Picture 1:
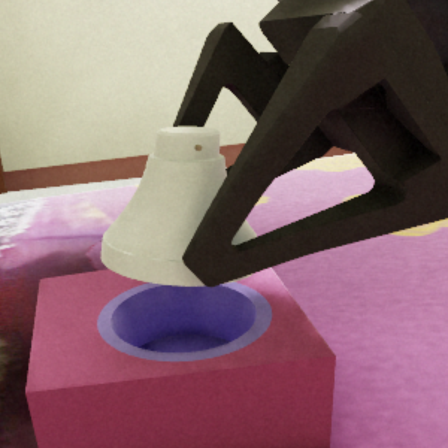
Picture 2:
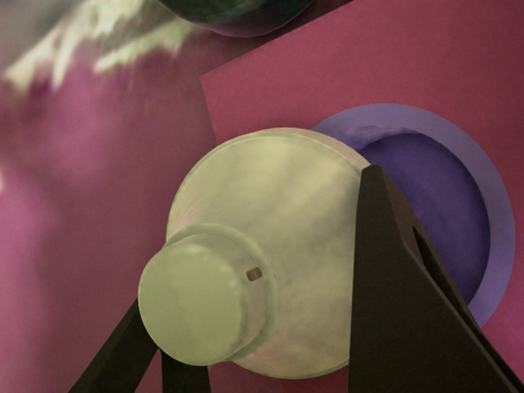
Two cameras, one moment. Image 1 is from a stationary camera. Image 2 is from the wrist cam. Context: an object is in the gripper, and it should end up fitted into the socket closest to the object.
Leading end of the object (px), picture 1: x=178, y=258
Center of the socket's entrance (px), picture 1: x=181, y=314
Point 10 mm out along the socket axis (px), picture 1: x=179, y=293
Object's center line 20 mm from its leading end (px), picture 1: x=182, y=207
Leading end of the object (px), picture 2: x=286, y=250
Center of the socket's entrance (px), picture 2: x=375, y=234
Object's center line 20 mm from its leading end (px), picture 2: x=252, y=269
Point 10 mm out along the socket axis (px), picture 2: x=362, y=236
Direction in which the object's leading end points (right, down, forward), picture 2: [0.40, -0.13, 0.91]
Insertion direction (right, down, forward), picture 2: [0.50, 0.00, 0.86]
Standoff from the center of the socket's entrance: 31.0 mm
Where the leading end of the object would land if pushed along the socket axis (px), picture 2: x=338, y=241
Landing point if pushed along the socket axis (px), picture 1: x=183, y=327

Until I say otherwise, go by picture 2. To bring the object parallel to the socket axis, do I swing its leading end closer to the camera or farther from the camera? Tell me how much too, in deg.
5° closer

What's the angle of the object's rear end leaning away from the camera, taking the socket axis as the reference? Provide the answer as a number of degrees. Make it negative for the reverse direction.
-5

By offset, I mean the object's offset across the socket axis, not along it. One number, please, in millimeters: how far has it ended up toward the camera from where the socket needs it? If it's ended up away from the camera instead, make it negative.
-11.5 mm

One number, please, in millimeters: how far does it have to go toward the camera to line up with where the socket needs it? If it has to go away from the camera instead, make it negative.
+11.5 mm

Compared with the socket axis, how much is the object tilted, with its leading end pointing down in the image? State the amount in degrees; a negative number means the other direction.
-8

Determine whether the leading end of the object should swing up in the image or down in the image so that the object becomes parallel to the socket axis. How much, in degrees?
8° down
